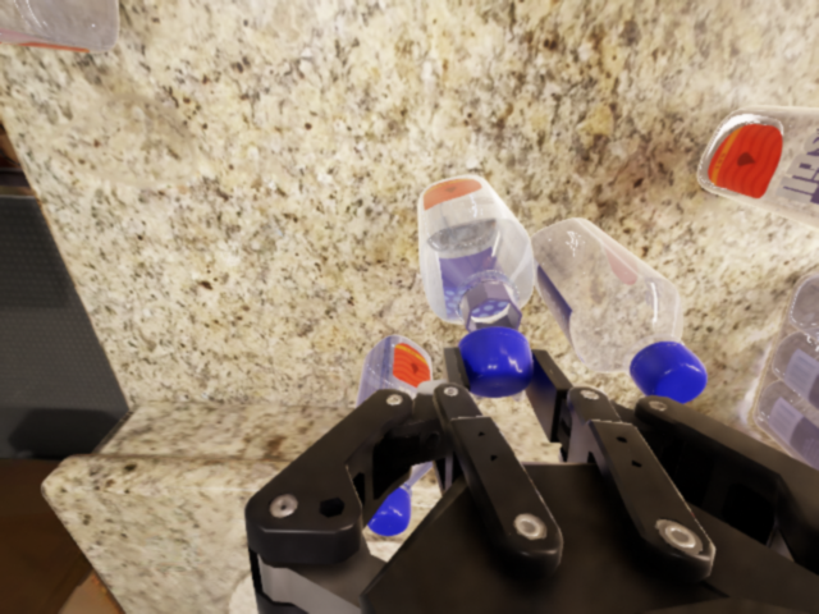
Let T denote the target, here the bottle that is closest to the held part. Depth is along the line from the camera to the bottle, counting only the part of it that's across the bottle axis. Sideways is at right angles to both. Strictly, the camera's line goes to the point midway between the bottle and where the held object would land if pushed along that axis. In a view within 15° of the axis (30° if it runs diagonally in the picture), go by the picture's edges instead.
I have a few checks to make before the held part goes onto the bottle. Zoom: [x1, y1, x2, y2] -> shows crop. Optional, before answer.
[440, 260, 580, 400]
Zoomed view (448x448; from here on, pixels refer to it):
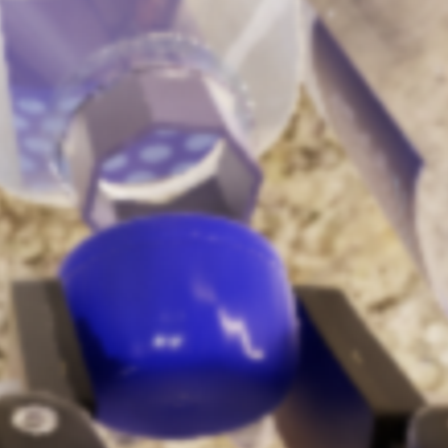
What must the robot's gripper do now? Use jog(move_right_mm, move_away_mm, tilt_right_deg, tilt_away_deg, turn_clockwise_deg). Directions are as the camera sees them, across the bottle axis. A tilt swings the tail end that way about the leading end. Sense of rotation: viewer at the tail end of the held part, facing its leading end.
jog(3.8, -4.3, 10, -22, 0)
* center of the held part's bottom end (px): (166, 269)
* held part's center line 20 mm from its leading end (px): (181, 401)
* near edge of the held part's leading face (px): (138, 212)
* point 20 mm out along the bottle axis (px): (200, 279)
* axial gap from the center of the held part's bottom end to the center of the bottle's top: 1.02 cm
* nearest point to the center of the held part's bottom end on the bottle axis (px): (185, 237)
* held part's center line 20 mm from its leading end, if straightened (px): (195, 361)
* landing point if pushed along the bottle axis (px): (154, 229)
